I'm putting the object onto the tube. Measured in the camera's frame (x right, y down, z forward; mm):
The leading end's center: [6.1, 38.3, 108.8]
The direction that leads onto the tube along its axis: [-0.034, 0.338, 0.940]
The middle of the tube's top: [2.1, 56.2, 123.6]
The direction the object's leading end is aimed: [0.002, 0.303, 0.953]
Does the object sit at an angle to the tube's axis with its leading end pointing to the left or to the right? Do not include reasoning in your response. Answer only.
right
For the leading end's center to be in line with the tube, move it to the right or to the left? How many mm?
3.4 mm left
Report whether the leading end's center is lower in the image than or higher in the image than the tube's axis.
higher
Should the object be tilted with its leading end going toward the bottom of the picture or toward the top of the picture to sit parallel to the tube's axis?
down
